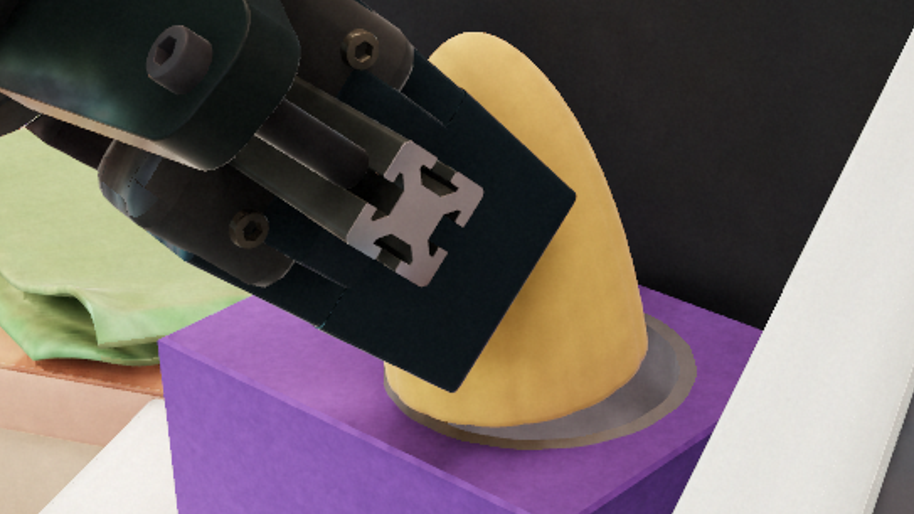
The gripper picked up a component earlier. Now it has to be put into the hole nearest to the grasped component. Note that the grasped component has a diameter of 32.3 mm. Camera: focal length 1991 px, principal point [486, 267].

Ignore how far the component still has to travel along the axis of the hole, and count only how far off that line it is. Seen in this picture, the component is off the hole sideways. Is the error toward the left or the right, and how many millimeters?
Toward the left, 2.8 mm
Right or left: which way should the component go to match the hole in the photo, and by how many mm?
Right, 2.8 mm
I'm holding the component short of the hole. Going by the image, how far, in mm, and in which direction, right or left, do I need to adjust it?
2.8 mm, right
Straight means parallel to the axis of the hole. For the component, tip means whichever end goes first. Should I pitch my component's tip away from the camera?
No.
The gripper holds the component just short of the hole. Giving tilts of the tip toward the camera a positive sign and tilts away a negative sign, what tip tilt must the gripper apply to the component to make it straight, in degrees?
+3°
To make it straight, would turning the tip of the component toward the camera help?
Yes
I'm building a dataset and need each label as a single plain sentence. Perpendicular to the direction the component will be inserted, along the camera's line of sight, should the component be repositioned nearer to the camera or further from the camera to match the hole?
It should be repositioned further from the camera.
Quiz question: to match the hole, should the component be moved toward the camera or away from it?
Away from it
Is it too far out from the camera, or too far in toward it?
Too far in toward the camera, 3.9 mm.
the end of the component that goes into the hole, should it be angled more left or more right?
left
